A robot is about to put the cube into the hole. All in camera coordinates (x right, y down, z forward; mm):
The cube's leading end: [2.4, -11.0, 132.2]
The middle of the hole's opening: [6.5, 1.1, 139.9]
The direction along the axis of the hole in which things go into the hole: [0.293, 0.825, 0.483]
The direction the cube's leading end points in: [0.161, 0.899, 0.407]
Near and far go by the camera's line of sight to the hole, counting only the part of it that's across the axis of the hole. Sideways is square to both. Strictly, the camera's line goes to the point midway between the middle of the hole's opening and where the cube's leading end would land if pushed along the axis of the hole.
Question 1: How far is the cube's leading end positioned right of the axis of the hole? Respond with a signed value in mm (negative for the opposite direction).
0.3
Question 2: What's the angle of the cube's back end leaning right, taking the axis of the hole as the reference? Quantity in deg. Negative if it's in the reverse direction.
8.4
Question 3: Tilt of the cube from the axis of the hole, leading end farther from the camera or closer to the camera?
Closer
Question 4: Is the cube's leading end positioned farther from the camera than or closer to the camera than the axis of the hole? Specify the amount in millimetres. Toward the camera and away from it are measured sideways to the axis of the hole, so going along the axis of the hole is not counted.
Closer, 0.5 mm
